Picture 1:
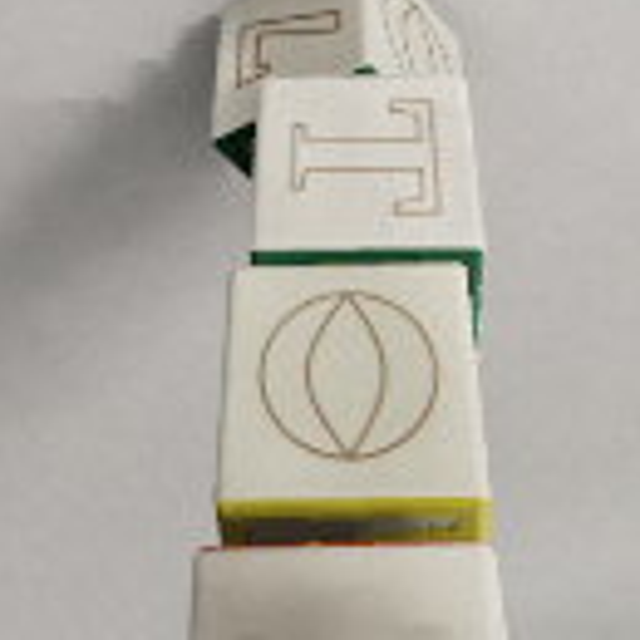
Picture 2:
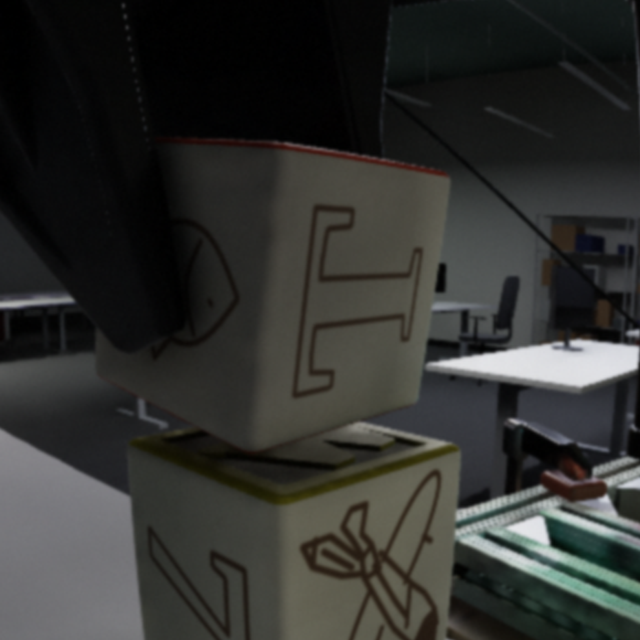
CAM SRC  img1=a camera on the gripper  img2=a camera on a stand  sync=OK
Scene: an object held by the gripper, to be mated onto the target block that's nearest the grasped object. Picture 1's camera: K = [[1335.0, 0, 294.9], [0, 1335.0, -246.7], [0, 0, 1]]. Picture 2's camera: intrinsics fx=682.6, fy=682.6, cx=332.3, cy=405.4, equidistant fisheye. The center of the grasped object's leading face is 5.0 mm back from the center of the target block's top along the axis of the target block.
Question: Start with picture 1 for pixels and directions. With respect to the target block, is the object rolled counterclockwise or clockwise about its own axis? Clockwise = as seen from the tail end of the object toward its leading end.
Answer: Counterclockwise

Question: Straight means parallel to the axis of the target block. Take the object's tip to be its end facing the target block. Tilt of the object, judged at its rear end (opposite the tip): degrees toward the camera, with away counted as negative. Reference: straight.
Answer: -9°

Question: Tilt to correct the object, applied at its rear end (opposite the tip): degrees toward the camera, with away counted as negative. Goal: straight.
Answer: 9°

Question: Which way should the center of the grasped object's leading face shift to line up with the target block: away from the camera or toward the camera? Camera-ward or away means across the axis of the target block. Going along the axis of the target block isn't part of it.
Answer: Away

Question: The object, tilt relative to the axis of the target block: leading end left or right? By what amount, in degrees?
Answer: Right, 1°
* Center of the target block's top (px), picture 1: (354, 574)
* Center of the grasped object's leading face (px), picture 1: (357, 588)
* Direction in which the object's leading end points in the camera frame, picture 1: [0.02, -0.67, 0.74]
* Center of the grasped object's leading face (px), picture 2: (255, 391)
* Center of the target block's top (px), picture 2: (292, 441)
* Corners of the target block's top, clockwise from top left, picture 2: (121, 437), (299, 405), (466, 443), (279, 501)
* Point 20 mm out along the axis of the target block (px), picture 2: (293, 273)
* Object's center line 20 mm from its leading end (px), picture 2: (271, 233)
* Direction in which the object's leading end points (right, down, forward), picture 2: [-0.12, 0.94, 0.32]
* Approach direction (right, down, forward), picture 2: [-0.02, 0.98, 0.21]
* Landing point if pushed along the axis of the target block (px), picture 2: (255, 429)
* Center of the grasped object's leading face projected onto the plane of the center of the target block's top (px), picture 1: (356, 540)
